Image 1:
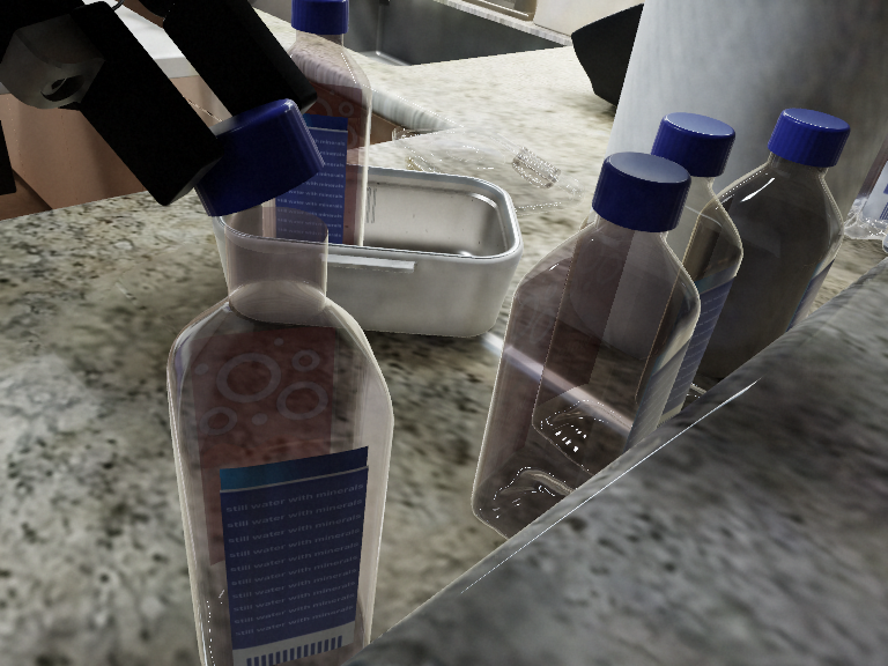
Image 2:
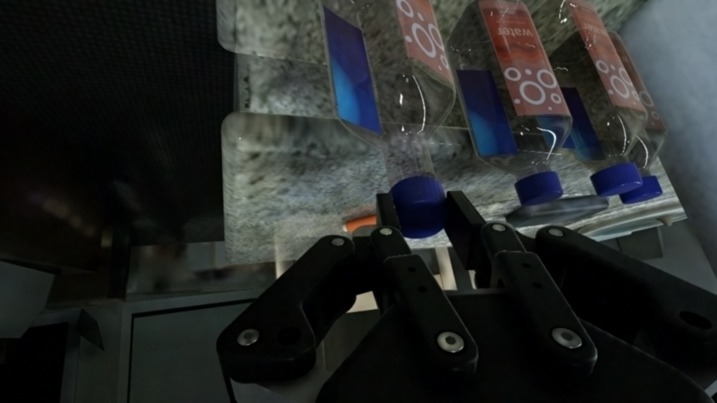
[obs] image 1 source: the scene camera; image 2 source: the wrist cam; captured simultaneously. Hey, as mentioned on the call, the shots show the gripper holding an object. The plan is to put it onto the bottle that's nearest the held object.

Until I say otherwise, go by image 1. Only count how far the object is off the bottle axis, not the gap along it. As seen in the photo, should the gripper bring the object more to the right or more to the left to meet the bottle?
It should bring it more to the right.
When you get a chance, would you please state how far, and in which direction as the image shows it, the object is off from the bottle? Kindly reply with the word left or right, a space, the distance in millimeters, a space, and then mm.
left 2.4 mm
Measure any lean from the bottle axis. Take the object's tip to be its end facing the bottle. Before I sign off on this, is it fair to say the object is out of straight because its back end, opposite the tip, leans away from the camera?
Yes
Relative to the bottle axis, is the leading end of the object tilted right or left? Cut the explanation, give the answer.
right
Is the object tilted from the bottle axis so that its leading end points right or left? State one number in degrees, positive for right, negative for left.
25
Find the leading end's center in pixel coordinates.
(266, 187)
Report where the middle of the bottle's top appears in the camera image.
(277, 229)
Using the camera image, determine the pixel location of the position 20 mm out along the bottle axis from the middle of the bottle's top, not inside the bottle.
(276, 153)
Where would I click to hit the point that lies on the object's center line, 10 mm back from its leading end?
(247, 149)
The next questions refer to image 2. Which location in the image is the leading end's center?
(415, 198)
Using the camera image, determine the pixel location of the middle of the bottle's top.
(411, 181)
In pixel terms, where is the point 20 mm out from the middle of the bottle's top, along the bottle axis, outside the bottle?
(419, 216)
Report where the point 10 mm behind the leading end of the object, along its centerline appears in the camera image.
(418, 211)
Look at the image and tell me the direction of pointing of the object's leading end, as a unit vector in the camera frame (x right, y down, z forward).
[-0.03, -0.70, 0.72]
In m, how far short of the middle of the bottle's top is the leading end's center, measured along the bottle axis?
0.0106 m
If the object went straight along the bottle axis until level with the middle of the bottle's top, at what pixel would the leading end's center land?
(411, 180)
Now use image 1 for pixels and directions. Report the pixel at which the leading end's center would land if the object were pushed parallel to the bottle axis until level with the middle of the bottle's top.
(267, 226)
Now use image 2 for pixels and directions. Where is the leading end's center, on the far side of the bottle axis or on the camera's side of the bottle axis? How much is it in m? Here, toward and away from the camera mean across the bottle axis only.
0.0027 m to the camera's side
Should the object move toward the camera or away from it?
away
